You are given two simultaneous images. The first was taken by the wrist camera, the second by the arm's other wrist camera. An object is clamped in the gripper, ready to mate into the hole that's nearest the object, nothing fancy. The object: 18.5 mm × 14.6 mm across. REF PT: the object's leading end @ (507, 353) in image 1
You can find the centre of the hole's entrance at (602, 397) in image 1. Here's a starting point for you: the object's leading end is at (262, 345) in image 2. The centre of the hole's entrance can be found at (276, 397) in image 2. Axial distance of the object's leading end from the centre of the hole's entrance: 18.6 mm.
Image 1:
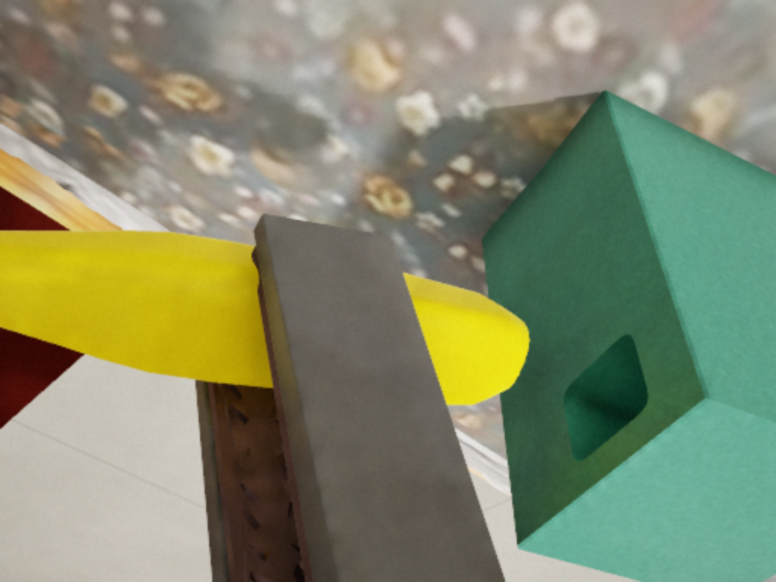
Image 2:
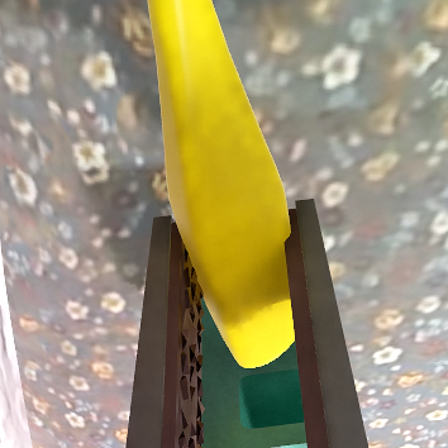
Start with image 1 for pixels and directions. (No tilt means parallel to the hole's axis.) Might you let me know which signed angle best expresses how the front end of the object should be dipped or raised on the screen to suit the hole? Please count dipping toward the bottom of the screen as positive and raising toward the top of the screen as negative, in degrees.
+9°
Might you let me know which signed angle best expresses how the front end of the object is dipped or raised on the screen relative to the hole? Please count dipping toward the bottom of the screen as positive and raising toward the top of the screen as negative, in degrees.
-9°
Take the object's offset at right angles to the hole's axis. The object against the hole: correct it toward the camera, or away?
toward the camera
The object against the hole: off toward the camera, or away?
away
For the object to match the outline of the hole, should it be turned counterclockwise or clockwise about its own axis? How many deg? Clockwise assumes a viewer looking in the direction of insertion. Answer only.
clockwise, 25°
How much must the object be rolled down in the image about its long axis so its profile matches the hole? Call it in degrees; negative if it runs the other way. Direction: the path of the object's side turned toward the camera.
25
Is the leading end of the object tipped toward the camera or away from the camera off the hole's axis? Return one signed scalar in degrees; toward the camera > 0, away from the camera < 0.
-9
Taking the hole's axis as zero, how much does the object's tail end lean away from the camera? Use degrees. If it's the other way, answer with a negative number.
-9
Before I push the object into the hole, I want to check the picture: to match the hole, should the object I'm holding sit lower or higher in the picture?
lower
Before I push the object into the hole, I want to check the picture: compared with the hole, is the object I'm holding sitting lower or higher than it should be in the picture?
higher
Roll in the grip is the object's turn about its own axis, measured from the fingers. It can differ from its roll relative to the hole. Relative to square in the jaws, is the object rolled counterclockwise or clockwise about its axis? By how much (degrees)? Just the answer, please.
counterclockwise, 27°
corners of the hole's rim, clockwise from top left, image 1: (561, 392), (630, 327), (651, 404), (575, 467)
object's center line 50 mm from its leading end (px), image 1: (227, 310)
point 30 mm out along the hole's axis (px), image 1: (453, 346)
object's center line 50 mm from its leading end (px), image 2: (234, 229)
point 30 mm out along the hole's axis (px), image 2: (262, 328)
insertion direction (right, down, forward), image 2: [0.14, 0.77, 0.62]
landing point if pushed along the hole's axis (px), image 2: (270, 386)
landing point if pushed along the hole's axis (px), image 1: (594, 384)
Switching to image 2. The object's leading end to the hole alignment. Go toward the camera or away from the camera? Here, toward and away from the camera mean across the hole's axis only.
toward
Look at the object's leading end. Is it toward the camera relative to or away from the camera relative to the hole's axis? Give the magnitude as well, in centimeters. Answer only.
away, 0.4 cm
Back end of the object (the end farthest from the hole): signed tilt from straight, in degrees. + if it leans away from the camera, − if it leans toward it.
-13°
